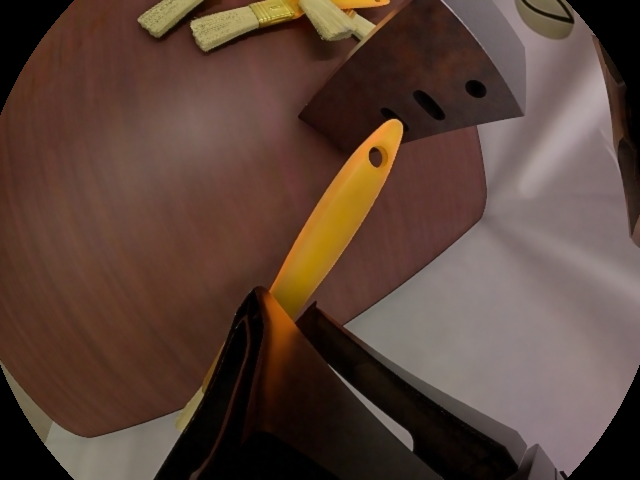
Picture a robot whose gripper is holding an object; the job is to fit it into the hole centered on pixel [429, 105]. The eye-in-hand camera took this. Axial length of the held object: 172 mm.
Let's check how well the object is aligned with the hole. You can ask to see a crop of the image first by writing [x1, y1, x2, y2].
[260, 90, 500, 330]
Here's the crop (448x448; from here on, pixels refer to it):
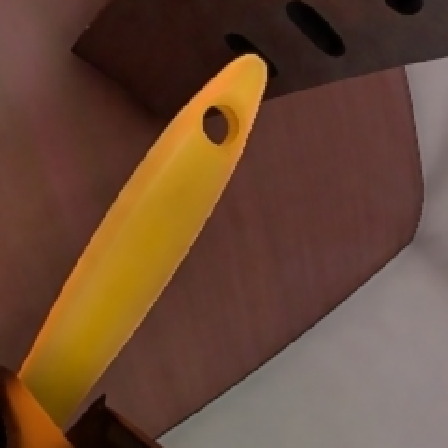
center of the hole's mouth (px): (316, 29)
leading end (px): (258, 58)
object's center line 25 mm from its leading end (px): (195, 158)
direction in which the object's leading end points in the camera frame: [0.53, -0.84, -0.05]
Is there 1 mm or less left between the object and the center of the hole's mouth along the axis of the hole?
no
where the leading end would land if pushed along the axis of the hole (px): (284, 9)
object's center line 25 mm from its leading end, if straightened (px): (204, 158)
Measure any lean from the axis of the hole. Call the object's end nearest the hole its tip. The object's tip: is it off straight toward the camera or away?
Toward, by 5.7°.
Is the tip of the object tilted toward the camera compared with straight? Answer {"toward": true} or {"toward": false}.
{"toward": true}
